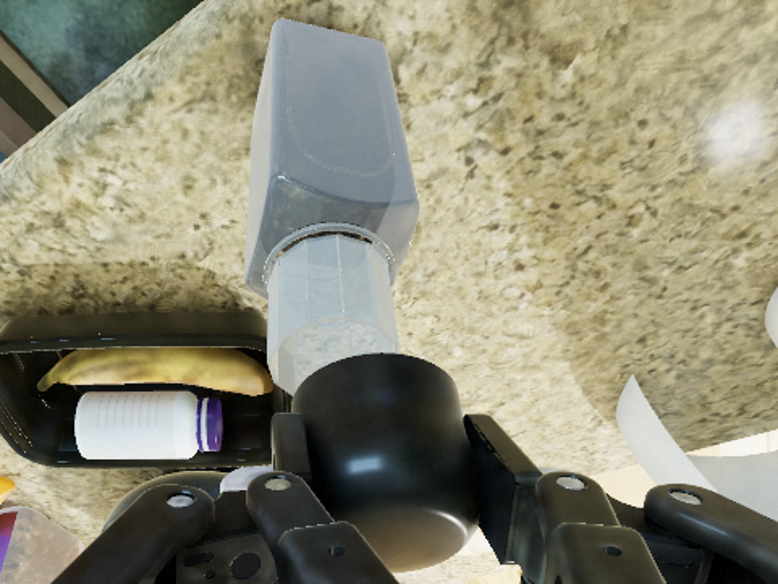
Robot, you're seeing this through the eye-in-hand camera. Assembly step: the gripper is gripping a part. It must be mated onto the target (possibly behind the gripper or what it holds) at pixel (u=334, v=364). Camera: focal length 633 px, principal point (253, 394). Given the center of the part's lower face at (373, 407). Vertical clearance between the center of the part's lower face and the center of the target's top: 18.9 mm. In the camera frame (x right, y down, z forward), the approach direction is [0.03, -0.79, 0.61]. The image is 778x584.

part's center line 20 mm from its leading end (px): (379, 469)
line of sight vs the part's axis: 54°
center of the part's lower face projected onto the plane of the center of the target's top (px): (368, 356)
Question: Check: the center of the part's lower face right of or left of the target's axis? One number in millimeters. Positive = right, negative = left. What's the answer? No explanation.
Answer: 10
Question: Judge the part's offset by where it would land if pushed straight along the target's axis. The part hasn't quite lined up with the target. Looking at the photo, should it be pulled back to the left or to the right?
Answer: It should be pulled back to the left.
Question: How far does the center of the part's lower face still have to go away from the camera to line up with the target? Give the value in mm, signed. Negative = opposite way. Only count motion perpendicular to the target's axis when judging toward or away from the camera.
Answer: 2
